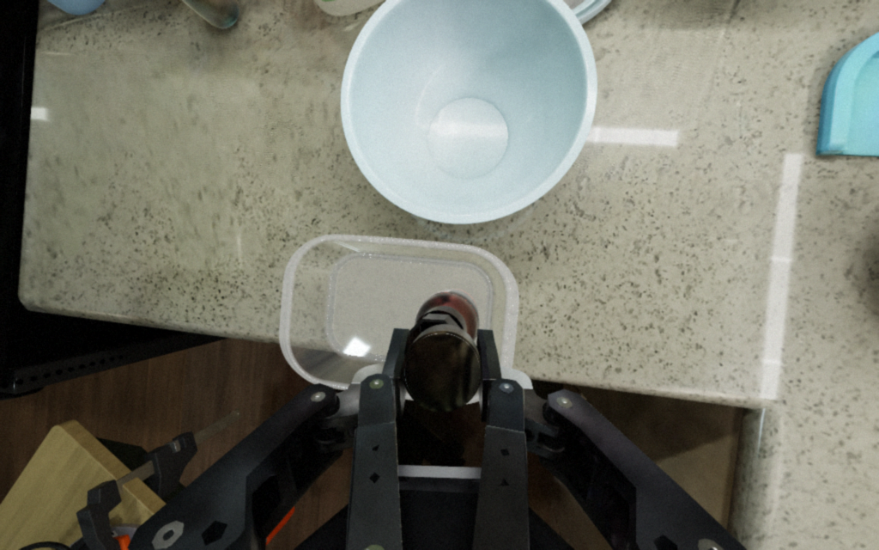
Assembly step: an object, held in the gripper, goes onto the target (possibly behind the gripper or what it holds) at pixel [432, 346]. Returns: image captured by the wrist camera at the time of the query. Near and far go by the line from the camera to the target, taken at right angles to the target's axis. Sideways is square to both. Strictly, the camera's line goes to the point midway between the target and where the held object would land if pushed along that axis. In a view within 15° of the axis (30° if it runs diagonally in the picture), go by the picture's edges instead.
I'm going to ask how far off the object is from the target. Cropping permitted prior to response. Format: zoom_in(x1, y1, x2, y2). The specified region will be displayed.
zoom_in(380, 270, 510, 400)
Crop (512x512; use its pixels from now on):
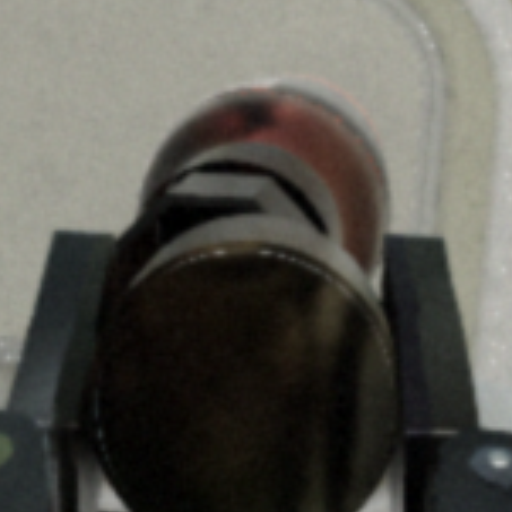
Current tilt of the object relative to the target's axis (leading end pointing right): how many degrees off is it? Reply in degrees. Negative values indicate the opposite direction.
-3
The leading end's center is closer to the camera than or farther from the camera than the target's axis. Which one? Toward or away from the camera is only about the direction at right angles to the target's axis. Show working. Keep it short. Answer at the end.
Leading end at [252, 352], target at [205, 301]
Gap along the axis ≈ 3.2 mm
Pushed straight on, it lands at [254, 346]
Its miss has a component of 14.7 px farther from the camera
Scale that way ≈ 7.79 px/mm
Offset = 14.7 / 7.79 = 1.9 mm
So: Farther
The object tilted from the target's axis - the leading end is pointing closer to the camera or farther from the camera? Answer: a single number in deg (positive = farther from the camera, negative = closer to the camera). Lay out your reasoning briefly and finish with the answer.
Leading end at [252, 352]
20 mm back along its center line: [246, 392]
If it were straight, that would be at [231, 400]
The difference has a component of 13.8 px closer to the camera
At about 9.03 px/mm, that's 13.8 / 9.03 = 1.5 mm
Its back end leans asin(1.5 / 20) = 4° that way, so its leading end points farther from the camera
So: 4
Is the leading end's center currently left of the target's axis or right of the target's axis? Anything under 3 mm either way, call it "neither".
Right
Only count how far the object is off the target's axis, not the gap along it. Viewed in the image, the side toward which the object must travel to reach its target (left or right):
Left
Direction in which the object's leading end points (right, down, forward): [0.04, 0.03, 1.00]
